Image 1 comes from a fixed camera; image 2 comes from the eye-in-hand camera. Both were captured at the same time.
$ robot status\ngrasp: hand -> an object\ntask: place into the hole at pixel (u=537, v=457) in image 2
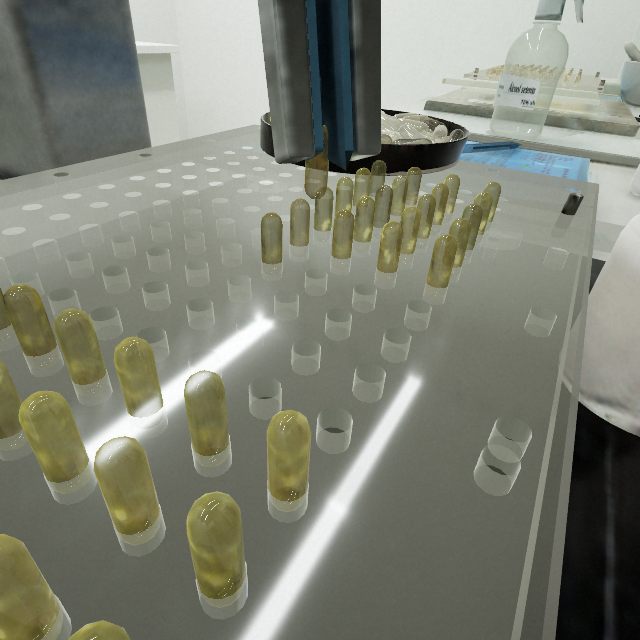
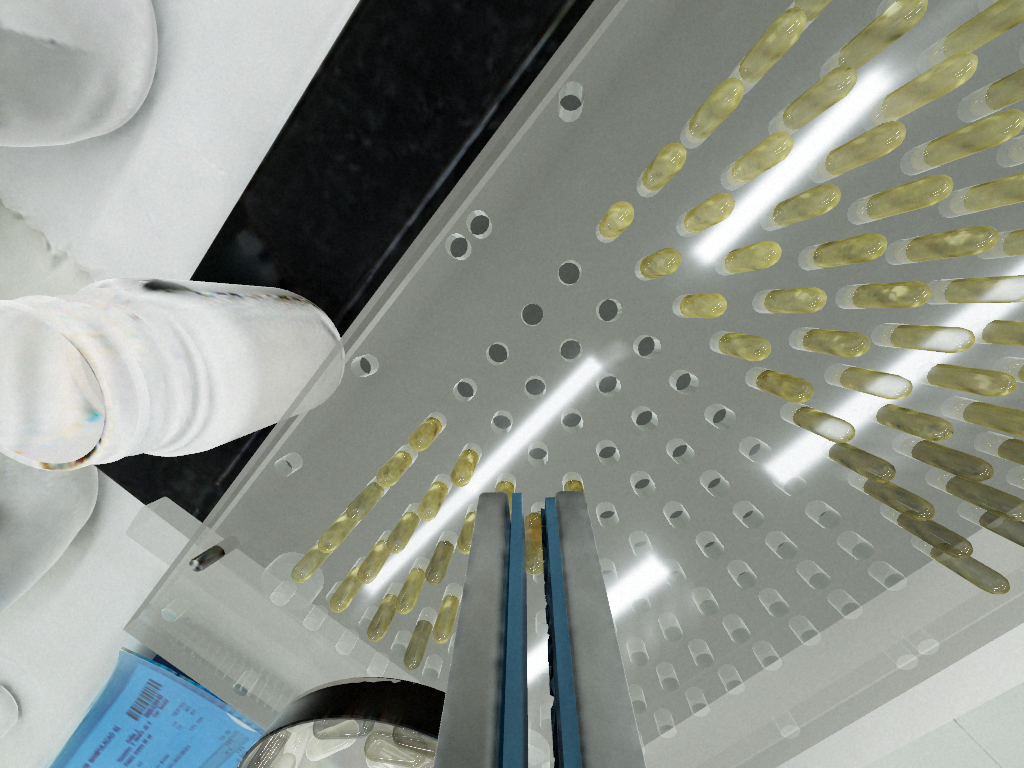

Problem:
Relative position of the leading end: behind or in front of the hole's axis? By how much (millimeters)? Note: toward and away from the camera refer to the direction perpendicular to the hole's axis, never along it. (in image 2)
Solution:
8.6 mm behind
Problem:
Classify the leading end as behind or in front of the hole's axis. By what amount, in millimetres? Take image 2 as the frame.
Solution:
8.6 mm behind
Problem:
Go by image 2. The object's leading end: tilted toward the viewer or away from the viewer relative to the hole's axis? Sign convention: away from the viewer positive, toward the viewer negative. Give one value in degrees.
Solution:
3.4
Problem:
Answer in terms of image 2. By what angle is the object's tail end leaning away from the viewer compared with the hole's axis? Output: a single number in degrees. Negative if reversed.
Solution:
-3.4
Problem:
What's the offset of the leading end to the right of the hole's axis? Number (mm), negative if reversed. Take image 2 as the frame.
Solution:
-0.4
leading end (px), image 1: (315, 198)
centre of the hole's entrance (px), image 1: (316, 273)
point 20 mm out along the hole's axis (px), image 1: (320, 205)
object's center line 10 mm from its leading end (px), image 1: (317, 162)
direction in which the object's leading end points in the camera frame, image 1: [-0.06, 0.80, 0.60]
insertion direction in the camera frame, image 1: [-0.05, 0.83, 0.56]
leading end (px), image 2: (534, 517)
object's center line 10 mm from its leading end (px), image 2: (534, 541)
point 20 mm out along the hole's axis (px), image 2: (537, 490)
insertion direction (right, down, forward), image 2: [0.08, -0.22, 0.97]
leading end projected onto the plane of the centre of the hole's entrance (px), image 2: (535, 482)
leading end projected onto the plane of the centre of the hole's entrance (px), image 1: (312, 260)
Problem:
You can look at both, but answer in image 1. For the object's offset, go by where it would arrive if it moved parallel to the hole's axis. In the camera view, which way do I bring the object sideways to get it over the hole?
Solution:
To the right
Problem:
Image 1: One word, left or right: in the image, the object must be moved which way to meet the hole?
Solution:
right
